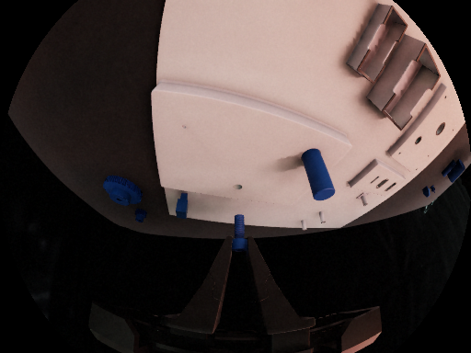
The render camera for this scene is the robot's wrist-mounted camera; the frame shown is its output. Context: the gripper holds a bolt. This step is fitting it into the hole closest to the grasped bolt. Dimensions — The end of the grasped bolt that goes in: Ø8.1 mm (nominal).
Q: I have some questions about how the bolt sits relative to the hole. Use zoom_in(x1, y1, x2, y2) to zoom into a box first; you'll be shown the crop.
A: zoom_in(180, 140, 300, 260)
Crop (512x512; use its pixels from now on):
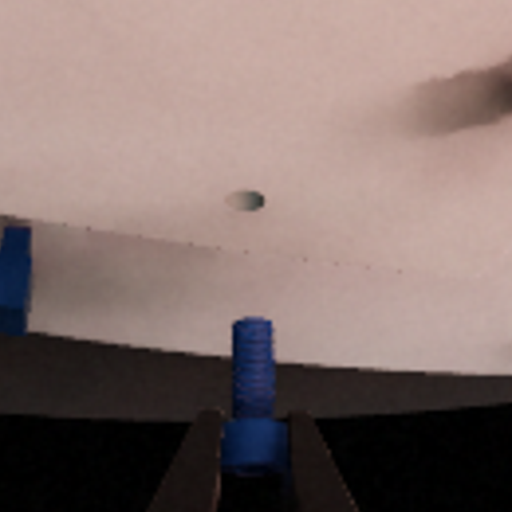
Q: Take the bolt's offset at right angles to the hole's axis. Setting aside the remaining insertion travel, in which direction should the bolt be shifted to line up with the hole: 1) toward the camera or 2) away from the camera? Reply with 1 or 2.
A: 2
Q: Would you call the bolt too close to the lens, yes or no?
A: Yes
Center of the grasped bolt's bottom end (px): (252, 325)
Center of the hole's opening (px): (244, 201)
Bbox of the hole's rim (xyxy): [224, 190, 264, 212]
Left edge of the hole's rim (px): (224, 201)
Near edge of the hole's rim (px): (244, 190)
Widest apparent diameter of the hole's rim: 40 px
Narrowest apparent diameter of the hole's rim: 22 px
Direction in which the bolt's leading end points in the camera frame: [0.01, -0.80, 0.60]
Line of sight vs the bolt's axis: 67 degrees
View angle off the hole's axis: 57 degrees
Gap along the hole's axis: 32 mm
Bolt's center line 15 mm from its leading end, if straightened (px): (253, 399)
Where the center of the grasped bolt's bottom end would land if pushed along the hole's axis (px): (251, 187)
